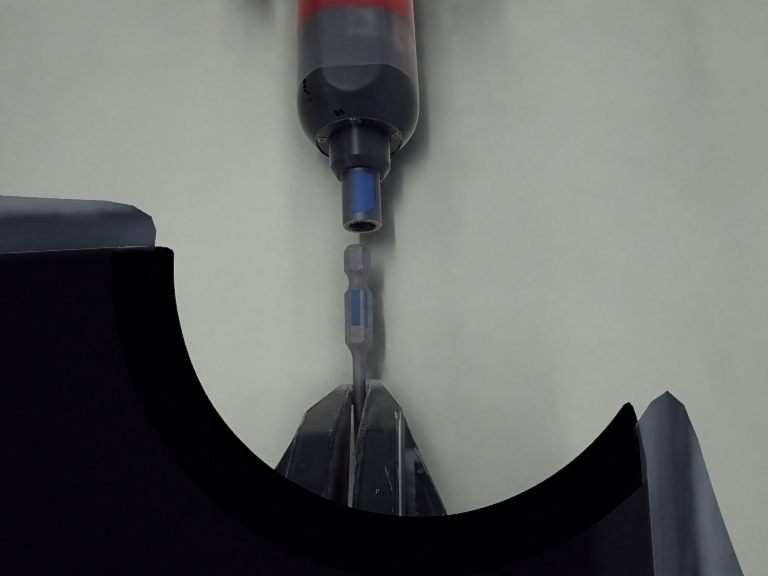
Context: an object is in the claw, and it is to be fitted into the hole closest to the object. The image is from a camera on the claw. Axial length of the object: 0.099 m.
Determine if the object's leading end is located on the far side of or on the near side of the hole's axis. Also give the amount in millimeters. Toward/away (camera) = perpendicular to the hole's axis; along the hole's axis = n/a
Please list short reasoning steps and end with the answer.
Leading end at (357, 246), hole at (362, 226)
Gap along the axis ≈ 4.9 mm
Pushed straight in, it lands at (356, 229)
Its miss has a component of 2.3 px to the far side
Scale that way ≈ 1.3 px/mm
Offset = 2.3 / 1.3 = 1.8 mm
Final answer: Far side, 1.8 mm
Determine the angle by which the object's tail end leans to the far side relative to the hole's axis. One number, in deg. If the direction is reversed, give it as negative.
1
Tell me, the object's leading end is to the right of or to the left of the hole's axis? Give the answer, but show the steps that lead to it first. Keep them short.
Leading end at (357, 246), hole at (362, 226)
Gap along the axis ≈ 4.9 mm
Pushed straight in, it lands at (356, 229)
Its miss has a component of 6.0 px left
Scale that way ≈ 3.77 px/mm
Offset = 6.0 / 3.77 = 1.6 mm
Final answer: Left
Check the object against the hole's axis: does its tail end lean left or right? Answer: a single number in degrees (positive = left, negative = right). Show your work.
Leading end at (357, 246)
30 mm back along its center line: (359, 360)
If it were straight, that would be at (360, 360)
The difference has a component of 1.2 px left
At about 3.98 px/mm, that's 1.2 / 3.98 = 0.3 mm
Its tail end leans asin(0.3 / 30) = 1° that way, so its leading end points right
Final answer: 1
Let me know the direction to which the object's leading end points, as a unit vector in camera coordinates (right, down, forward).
[-0.03, -0.98, 0.21]
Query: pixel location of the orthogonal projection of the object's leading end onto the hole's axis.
(362, 244)
